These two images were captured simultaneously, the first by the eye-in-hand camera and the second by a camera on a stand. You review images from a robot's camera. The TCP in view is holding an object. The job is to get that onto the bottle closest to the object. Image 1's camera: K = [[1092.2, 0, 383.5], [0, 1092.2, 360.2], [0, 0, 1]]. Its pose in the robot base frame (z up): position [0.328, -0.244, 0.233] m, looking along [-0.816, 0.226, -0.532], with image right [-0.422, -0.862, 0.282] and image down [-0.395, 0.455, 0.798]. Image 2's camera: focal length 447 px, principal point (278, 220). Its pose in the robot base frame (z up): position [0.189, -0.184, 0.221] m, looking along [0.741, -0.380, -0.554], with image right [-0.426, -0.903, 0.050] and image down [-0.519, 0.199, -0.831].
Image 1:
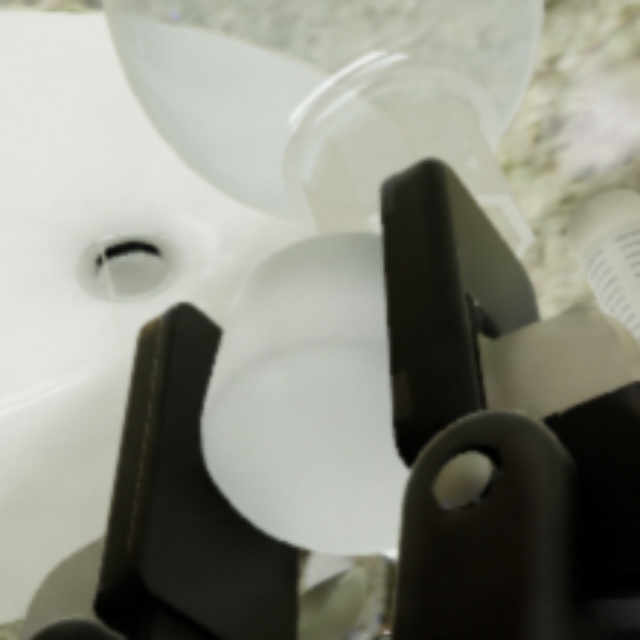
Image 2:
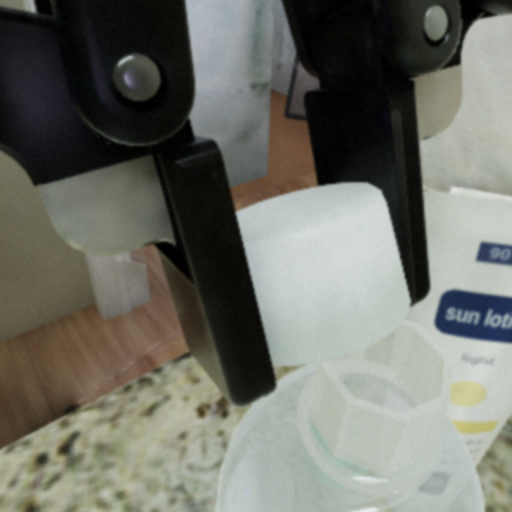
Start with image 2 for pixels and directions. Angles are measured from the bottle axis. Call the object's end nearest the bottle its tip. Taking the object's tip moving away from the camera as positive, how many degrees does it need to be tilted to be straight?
16°
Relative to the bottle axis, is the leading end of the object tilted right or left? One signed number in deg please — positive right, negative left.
23
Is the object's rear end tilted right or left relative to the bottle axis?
left
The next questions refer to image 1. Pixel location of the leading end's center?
(357, 346)
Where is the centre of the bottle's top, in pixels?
(438, 264)
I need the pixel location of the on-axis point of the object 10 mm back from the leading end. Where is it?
(350, 402)
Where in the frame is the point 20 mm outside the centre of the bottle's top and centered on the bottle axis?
(496, 405)
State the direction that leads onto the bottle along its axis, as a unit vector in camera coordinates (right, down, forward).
[-0.28, -0.80, 0.53]
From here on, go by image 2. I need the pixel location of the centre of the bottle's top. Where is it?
(385, 358)
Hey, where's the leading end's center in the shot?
(320, 315)
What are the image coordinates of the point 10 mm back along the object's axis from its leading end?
(305, 259)
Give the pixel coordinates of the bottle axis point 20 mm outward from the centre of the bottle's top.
(410, 270)
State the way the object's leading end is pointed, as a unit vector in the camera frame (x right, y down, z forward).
[0.26, 0.94, 0.20]
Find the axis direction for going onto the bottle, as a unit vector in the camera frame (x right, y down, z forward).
[-0.05, 0.83, 0.55]
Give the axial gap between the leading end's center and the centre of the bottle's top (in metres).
0.0089
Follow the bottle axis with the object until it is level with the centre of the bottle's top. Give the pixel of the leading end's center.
(315, 352)
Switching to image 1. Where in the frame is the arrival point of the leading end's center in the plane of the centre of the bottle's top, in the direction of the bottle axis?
(336, 284)
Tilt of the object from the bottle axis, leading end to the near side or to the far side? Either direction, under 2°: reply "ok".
far side
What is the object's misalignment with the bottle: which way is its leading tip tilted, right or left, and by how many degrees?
Right, 13 degrees
